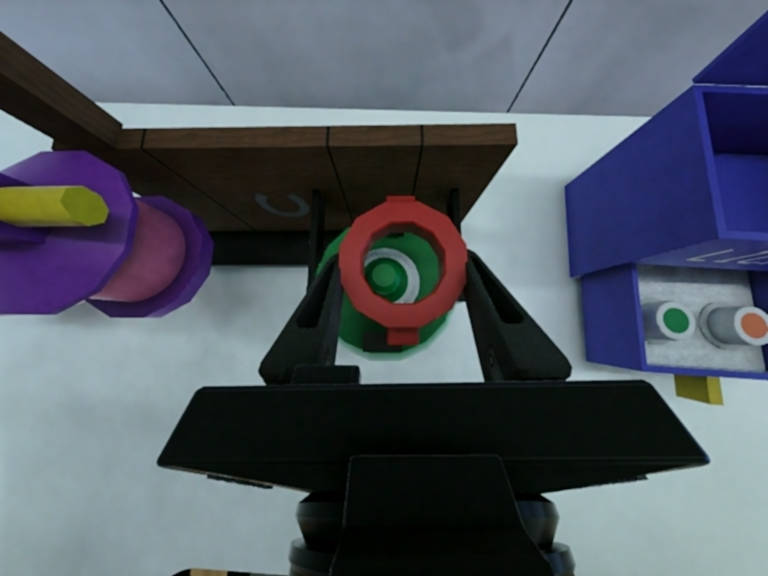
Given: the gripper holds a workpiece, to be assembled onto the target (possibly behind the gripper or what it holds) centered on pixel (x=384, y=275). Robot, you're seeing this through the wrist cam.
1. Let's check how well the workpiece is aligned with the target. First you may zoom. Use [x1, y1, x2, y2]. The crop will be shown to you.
[280, 130, 510, 360]
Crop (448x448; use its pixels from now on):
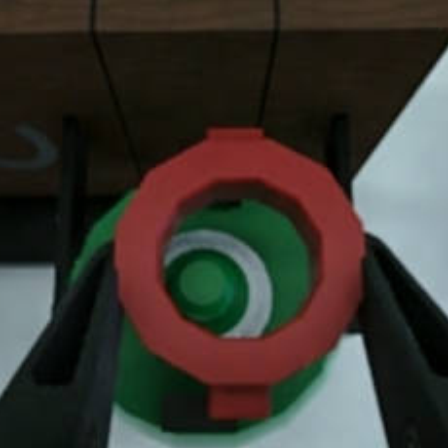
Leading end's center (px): (236,269)
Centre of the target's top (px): (202,282)
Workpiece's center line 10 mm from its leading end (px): (238,260)
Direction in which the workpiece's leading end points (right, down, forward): [0.02, 0.14, 0.99]
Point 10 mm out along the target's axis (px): (202,275)
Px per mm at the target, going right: 3.3
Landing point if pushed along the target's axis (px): (233,280)
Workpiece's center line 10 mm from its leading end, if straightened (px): (238,260)
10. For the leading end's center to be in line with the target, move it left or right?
Left
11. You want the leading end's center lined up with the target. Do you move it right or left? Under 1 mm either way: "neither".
Left
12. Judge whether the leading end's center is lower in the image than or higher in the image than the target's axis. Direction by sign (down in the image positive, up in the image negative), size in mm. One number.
-0.7
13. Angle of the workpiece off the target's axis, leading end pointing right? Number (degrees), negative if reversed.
0
